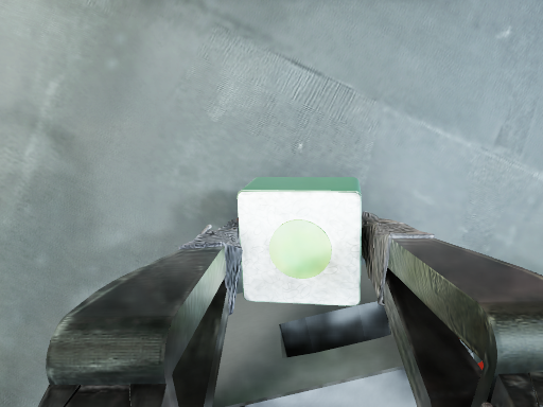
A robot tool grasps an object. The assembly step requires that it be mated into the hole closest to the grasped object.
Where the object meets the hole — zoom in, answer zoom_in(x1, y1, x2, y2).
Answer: zoom_in(180, 117, 470, 407)
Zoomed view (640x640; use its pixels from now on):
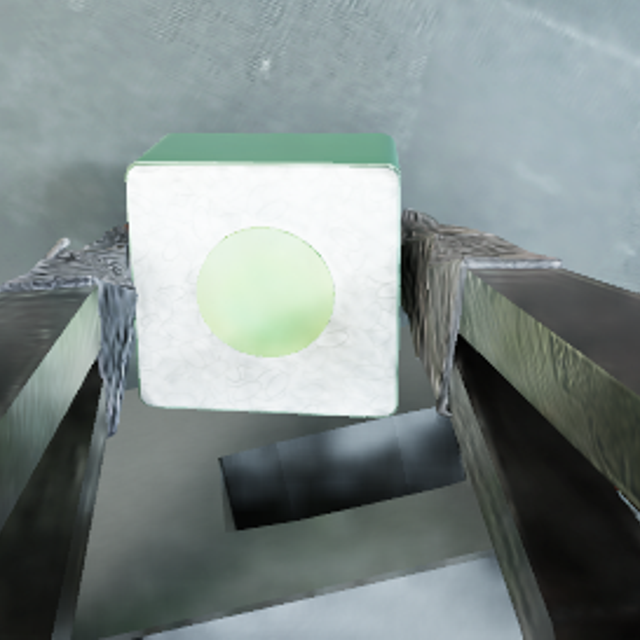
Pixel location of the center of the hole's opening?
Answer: (349, 463)
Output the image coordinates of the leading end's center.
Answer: (273, 380)
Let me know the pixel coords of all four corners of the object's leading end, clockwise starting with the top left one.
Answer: (170, 348), (395, 356), (397, 419), (139, 407)
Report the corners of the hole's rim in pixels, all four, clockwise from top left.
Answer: (216, 456), (452, 402), (507, 472), (226, 537)
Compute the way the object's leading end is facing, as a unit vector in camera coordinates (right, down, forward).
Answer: [0.04, 0.97, 0.25]
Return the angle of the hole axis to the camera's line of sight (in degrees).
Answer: 63°
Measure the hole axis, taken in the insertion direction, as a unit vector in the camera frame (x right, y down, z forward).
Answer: [0.22, 0.96, 0.17]
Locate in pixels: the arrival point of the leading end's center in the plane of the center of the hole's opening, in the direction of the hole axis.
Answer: (292, 466)
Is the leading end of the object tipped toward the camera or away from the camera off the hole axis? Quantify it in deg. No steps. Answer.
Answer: away, 4°
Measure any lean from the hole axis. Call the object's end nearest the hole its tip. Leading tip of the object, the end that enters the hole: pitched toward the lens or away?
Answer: Away
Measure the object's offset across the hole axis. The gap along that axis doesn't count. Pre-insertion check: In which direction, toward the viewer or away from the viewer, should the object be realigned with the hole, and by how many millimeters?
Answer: Toward the viewer, 3.0 mm
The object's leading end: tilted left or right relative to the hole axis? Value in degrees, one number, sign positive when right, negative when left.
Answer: -11
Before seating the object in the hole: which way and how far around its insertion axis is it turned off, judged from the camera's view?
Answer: clockwise 13°
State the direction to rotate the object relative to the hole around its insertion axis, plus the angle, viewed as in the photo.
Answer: counterclockwise, 13°
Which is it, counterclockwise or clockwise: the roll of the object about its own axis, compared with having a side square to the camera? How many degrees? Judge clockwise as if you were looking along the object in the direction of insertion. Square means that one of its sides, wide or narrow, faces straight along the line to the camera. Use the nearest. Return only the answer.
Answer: clockwise, 7°
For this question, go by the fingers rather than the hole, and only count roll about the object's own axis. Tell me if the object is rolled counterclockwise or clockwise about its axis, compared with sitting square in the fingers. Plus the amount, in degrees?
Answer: clockwise, 10°
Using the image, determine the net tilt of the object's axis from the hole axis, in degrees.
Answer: 11°
